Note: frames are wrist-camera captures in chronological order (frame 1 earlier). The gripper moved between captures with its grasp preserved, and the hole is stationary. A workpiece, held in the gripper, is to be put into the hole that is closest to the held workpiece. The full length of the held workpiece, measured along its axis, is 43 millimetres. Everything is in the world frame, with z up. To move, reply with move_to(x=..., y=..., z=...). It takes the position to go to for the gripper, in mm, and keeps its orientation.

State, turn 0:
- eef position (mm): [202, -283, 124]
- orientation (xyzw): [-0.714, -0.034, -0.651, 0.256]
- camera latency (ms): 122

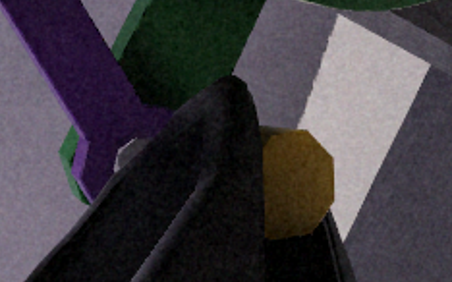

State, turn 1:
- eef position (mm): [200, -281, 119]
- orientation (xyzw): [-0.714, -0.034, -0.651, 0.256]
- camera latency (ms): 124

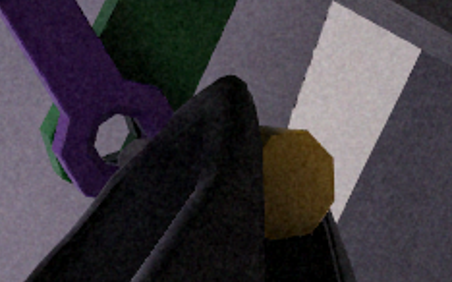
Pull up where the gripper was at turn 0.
[202, -283, 124]

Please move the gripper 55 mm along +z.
move_to(x=200, y=-281, z=174)
